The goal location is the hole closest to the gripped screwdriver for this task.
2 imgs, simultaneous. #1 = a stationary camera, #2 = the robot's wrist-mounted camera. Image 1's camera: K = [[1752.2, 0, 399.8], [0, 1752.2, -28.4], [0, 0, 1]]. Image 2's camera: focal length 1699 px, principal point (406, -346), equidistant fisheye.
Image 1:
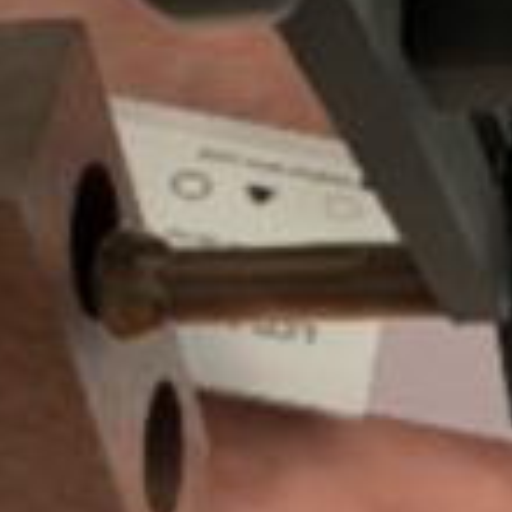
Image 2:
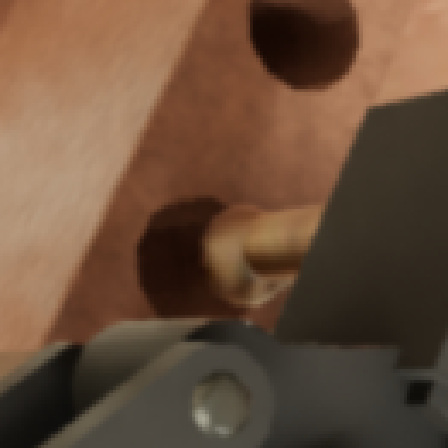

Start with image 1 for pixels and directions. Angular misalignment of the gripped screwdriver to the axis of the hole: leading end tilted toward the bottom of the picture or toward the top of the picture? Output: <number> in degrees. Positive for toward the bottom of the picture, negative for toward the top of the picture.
0
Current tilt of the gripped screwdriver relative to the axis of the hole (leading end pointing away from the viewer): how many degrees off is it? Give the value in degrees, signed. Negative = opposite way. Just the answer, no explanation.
1
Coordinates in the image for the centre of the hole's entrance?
(96, 240)
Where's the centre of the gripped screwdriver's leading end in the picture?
(109, 284)
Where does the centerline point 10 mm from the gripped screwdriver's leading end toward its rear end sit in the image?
(247, 279)
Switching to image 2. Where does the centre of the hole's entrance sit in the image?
(199, 264)
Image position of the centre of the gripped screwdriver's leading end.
(239, 256)
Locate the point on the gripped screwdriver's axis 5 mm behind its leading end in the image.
(271, 252)
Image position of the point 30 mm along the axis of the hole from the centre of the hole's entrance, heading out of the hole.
(421, 231)
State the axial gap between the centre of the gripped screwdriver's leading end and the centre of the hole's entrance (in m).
0.0010
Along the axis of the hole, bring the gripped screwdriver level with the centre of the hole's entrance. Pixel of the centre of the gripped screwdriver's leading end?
(232, 257)
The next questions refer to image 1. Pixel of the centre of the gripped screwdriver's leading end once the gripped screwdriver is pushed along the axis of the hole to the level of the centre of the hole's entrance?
(95, 284)
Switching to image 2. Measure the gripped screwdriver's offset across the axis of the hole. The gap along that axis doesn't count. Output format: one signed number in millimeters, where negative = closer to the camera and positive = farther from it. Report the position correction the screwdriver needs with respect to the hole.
-3.1
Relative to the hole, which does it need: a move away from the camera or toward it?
toward
